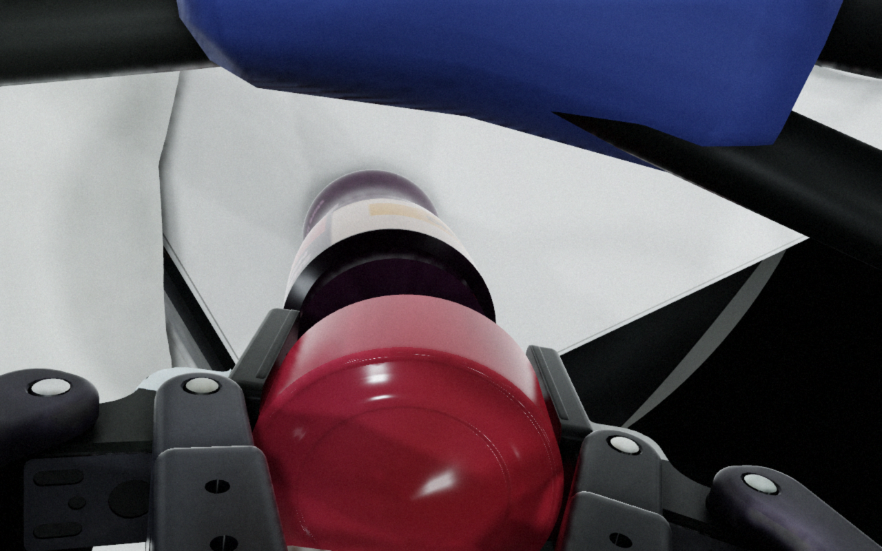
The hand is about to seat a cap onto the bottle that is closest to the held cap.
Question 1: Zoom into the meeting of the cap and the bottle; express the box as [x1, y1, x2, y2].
[150, 81, 620, 551]
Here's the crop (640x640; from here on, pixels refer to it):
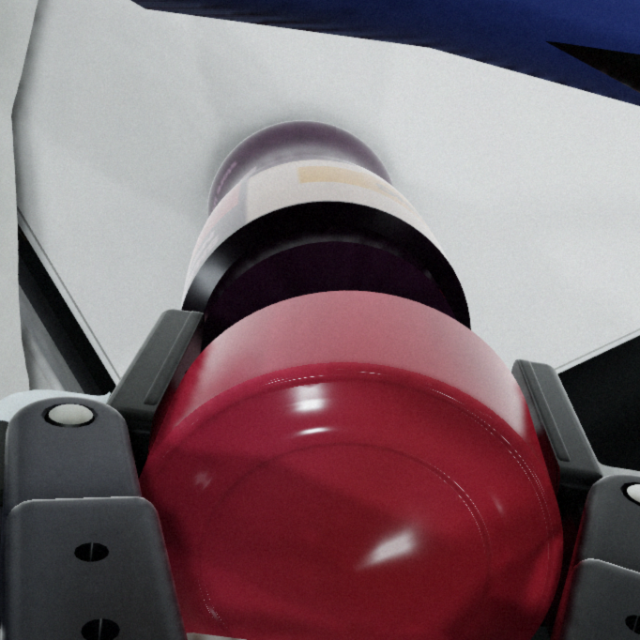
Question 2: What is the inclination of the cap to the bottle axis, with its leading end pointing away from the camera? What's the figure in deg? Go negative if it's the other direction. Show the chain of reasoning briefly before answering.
If it were straight, the cap would be seen about 29° from end-on
It's seen about 32° from end-on
Its back end leans 32 - 29 = 3° farther from the camera, so its leading end points closer to the camera
So: -3
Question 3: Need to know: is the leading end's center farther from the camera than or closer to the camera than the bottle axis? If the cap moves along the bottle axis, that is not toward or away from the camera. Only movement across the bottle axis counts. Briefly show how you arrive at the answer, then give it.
Leading end at (350, 460), bottle at (331, 371)
Gap along the axis ≈ 22.7 mm
Pushed straight on, it lands at (337, 390)
Its miss has a component of 19.8 px farther from the camera
Scale that way ≈ 5.88 px/mm
Offset = 19.8 / 5.88 = 3.4 mm
So: farther
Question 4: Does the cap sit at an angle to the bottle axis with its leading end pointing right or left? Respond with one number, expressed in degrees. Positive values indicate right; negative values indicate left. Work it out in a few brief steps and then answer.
Leading end at (350, 460)
20 mm back along its center line: (345, 555)
If it were straight, that would be at (365, 544)
The difference has a component of 22.1 px left
At about 8.78 px/mm, that's 22.1 / 8.78 = 2.5 mm
Its back end leans asin(2.5 / 20) = 7° that way, so its leading end points right
So: 7
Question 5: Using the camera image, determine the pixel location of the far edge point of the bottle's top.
(353, 490)
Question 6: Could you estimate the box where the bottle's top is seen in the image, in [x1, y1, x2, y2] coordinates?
[194, 241, 464, 491]
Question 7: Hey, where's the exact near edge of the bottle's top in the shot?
(308, 242)
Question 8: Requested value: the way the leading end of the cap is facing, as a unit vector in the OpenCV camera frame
[-0.02, -0.35, 0.93]
